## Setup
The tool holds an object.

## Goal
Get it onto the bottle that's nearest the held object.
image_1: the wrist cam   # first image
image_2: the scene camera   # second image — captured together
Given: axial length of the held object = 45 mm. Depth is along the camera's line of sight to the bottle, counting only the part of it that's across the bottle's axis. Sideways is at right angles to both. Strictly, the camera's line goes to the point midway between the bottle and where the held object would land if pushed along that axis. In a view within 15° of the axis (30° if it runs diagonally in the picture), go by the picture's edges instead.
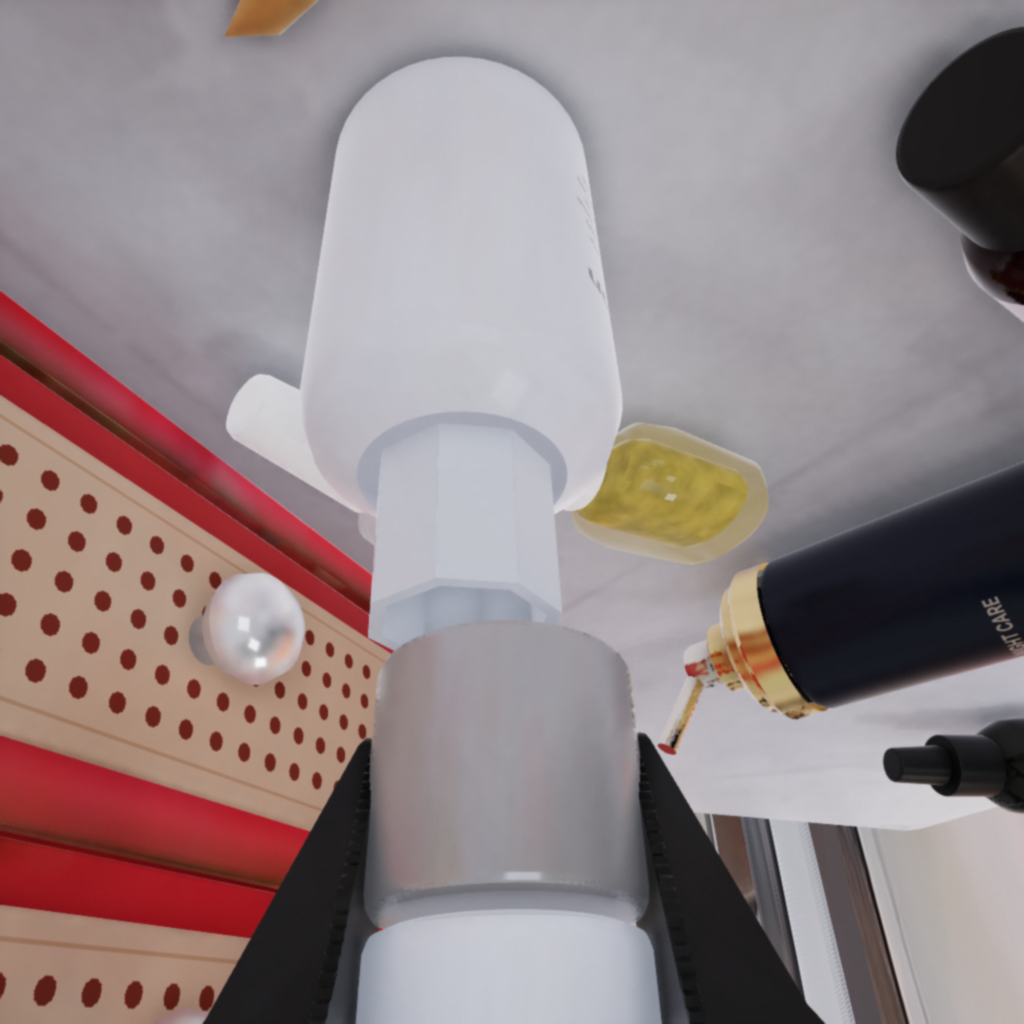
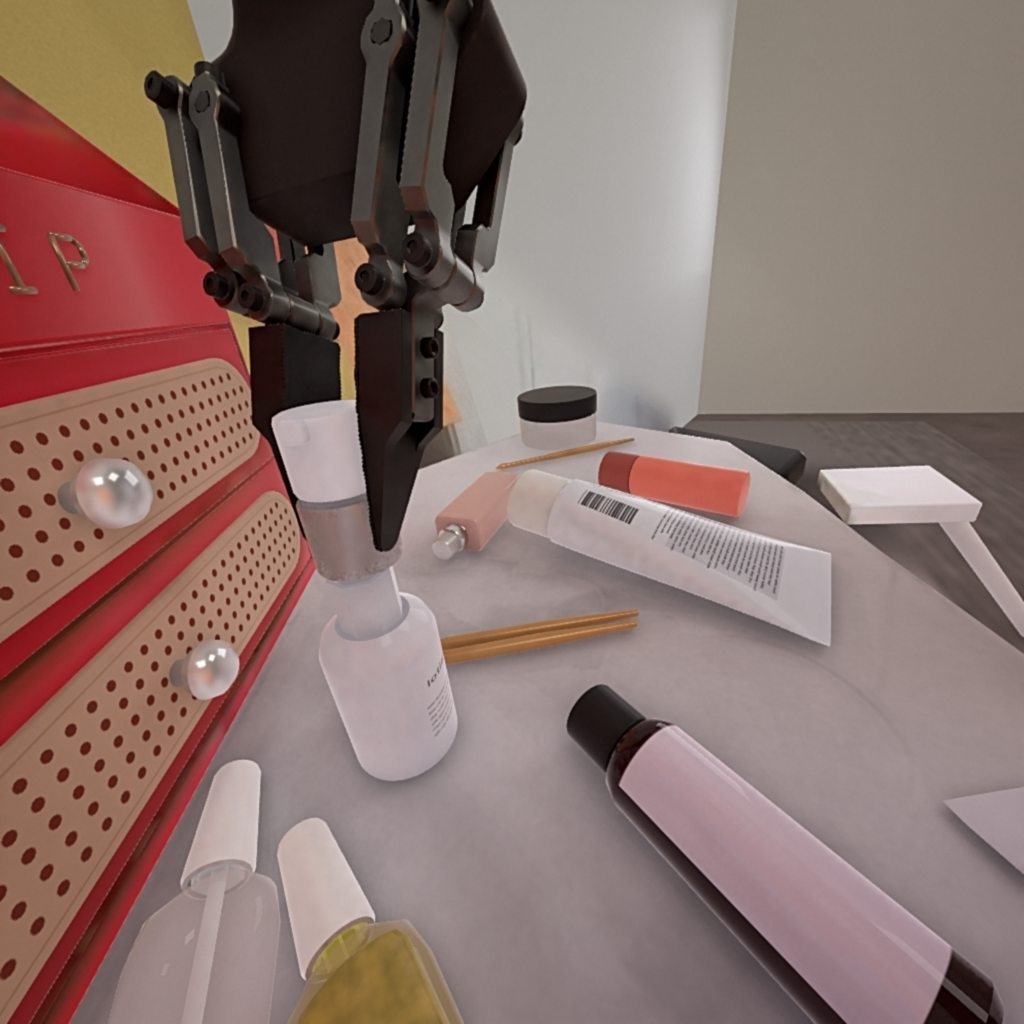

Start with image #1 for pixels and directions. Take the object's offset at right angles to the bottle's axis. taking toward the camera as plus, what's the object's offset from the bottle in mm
-2 mm
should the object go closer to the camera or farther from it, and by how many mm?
closer to the camera, 2 mm
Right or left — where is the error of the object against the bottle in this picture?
Right
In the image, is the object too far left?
No
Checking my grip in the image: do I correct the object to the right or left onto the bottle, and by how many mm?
Left, 4 mm
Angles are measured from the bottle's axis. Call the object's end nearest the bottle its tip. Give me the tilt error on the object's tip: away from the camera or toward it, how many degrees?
Away from the camera, 2°
